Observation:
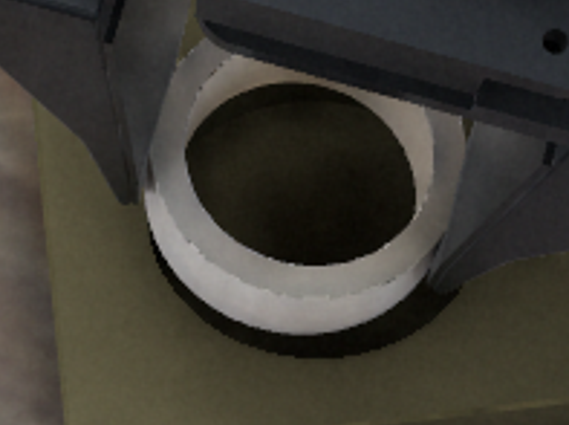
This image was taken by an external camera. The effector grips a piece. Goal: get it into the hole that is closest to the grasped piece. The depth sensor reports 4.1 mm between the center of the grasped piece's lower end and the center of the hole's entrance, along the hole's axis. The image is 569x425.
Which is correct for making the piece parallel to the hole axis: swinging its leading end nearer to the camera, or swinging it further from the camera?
Nearer
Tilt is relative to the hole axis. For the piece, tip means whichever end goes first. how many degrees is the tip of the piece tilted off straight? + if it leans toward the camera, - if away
-8°
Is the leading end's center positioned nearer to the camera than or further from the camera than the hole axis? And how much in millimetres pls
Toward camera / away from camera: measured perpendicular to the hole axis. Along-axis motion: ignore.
Further, 0.2 mm
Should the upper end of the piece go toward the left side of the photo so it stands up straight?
Yes
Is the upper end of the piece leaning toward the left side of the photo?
No
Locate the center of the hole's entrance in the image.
(315, 207)
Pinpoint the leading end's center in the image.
(296, 191)
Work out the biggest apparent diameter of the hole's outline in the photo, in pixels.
337 px
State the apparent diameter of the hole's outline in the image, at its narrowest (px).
289 px
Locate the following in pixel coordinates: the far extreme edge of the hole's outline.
(320, 66)
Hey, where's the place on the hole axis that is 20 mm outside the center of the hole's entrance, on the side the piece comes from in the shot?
(319, 131)
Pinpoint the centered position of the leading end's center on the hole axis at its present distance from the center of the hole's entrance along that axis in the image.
(316, 192)
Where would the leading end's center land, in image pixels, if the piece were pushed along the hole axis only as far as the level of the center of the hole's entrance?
(296, 205)
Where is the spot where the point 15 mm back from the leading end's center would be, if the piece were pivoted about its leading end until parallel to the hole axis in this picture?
(298, 133)
